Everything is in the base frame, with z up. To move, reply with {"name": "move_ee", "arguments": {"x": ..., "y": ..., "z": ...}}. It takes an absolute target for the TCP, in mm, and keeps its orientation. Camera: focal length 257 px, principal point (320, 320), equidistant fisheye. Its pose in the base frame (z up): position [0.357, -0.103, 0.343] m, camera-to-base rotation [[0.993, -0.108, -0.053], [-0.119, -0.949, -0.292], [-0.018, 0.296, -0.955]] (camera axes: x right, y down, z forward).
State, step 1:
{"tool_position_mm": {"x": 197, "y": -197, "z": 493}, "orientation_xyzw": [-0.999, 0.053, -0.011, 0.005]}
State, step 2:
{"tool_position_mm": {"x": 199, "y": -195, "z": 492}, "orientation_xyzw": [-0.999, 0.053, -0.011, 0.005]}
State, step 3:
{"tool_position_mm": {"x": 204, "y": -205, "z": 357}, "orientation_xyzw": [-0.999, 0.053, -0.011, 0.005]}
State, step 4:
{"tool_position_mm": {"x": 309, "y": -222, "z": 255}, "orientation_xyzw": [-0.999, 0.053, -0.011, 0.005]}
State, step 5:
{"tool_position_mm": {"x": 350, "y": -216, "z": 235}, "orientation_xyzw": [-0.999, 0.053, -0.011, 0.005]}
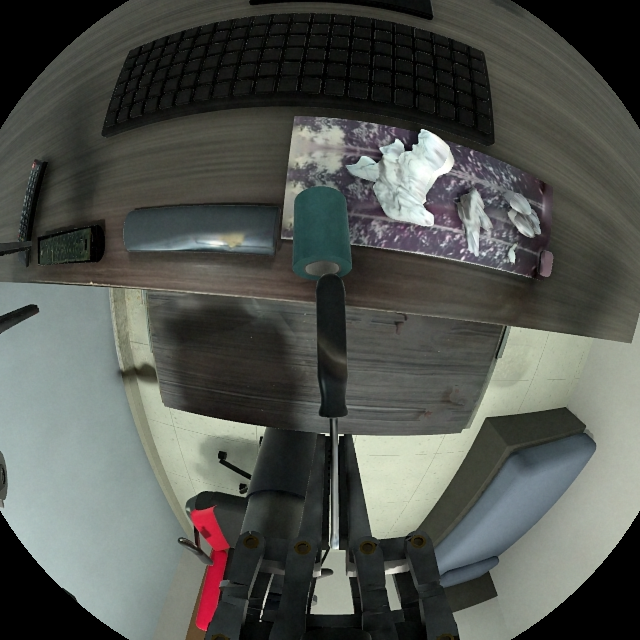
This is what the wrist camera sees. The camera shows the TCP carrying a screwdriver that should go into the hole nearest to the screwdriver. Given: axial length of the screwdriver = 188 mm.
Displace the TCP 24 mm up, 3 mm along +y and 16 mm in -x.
{"name": "move_ee", "arguments": {"x": 334, "y": -213, "z": 259}}
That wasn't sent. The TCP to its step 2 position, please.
{"name": "move_ee", "arguments": {"x": 199, "y": -195, "z": 492}}
